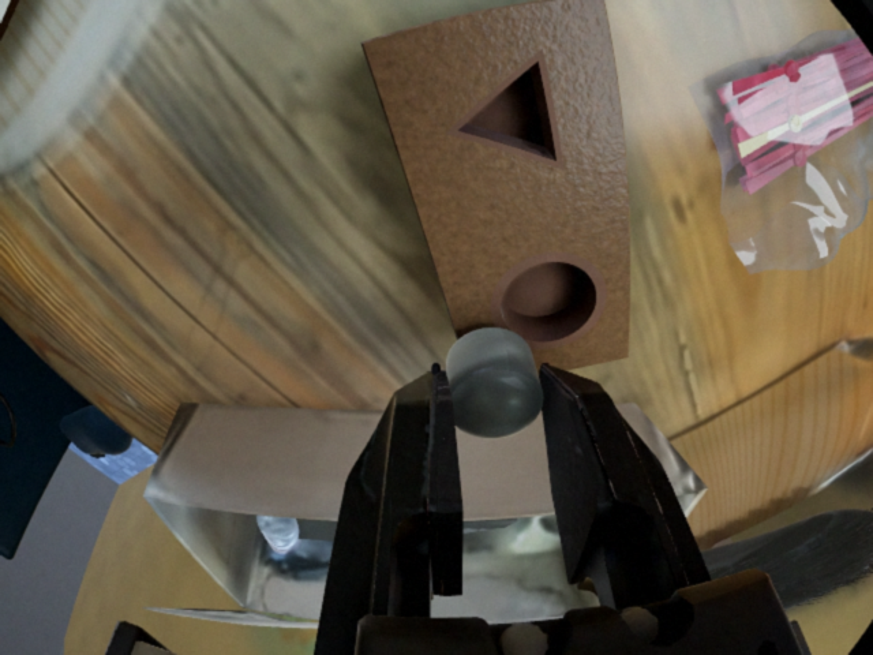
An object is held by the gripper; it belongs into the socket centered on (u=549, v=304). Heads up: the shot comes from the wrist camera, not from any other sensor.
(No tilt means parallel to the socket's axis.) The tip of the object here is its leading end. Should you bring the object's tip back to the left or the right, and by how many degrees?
The right, 2°
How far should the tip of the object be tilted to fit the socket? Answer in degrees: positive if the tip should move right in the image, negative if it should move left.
+2°
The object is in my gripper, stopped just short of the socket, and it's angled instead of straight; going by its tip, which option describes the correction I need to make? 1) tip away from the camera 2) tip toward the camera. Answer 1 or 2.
2
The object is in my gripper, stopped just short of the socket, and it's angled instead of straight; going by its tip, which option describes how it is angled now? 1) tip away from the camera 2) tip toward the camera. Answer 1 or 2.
1
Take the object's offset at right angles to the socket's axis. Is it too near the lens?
No
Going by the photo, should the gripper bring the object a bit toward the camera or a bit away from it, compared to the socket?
A bit toward the camera, 11 mm.
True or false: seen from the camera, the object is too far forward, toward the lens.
False
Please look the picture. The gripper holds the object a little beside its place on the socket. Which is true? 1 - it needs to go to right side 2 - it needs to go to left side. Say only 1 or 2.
1
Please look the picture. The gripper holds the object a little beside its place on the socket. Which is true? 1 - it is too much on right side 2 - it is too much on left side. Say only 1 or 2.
2
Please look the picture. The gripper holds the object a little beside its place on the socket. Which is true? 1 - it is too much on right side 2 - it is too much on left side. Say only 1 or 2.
2
